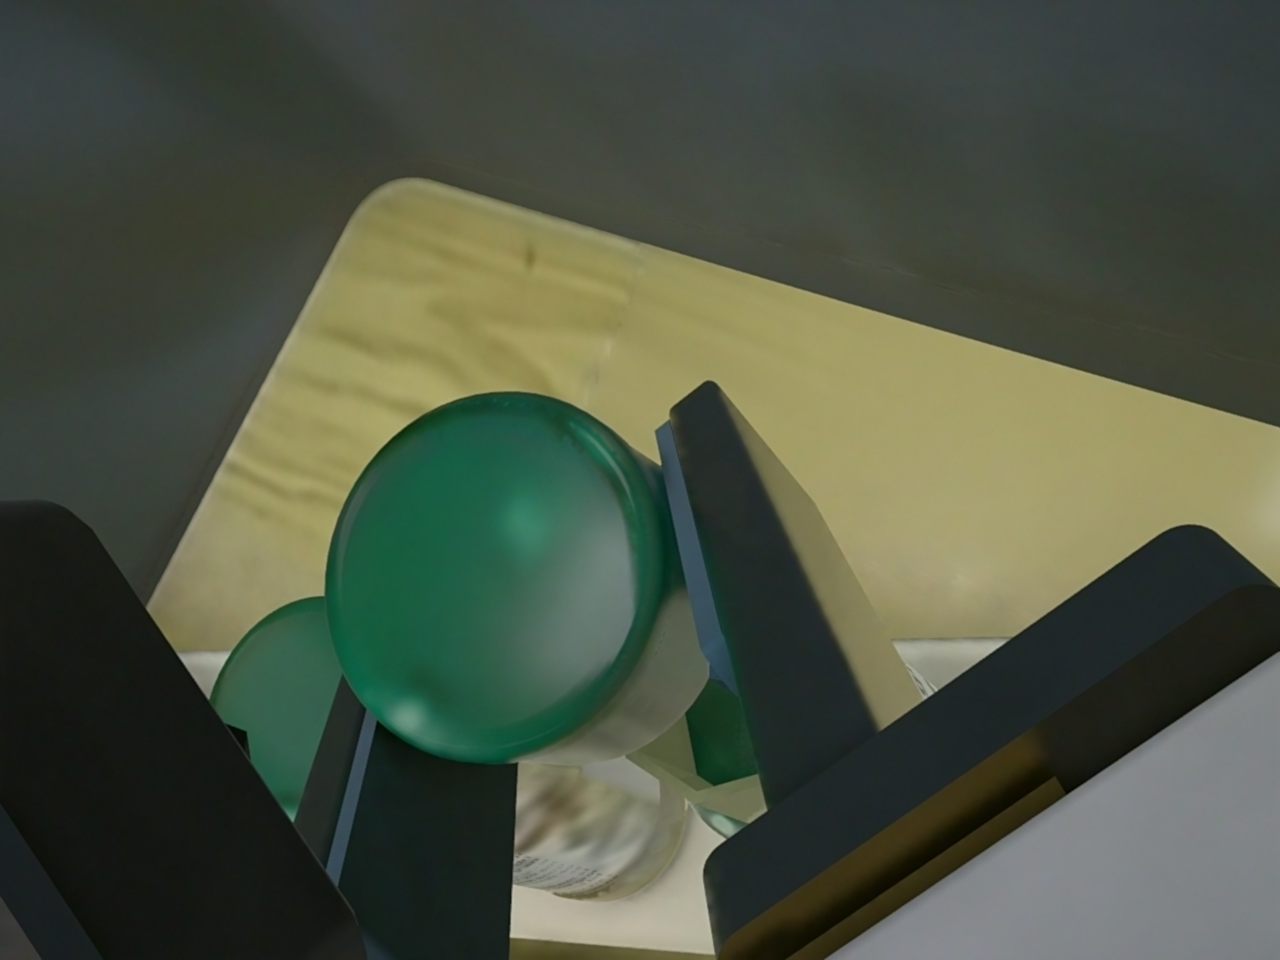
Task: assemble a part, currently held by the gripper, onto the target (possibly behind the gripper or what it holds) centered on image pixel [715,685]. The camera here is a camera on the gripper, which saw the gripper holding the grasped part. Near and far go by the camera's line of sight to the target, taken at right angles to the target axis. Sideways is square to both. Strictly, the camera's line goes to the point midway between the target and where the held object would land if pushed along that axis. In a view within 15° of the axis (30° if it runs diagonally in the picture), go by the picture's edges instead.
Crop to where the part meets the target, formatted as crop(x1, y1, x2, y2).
crop(340, 290, 960, 910)
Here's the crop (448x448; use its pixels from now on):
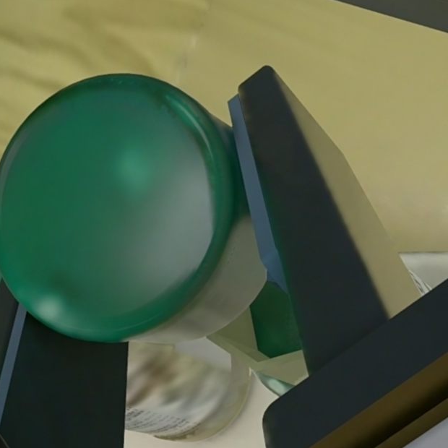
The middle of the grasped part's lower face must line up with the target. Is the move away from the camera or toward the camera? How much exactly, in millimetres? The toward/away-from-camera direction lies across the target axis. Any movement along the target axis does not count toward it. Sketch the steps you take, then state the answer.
Leading end at [171, 225], target at [271, 285]
Gap along the axis ≈ 29.2 mm
Pushed straight on, it lands at [250, 269]
Its miss has a component of 25.8 px away from the camera
Scale that way ≈ 5.26 px/mm
Offset = 25.8 / 5.26 = 4.9 mm
Answer: Toward, 4.9 mm
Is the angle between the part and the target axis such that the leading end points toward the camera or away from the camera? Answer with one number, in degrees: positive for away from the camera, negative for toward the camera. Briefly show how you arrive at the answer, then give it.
If it were straight, the part would be seen about 32° from end-on
It's seen about 25° from end-on
Its rear end leans 32 - 25 = 7° toward the camera, so its leading end points away from the camera
Answer: +7
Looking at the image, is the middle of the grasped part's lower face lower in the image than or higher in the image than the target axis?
Higher
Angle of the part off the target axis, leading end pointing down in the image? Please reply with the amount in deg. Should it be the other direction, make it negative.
-4
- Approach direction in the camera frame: [0.43, 0.33, 0.84]
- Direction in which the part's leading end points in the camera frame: [0.35, 0.21, 0.91]
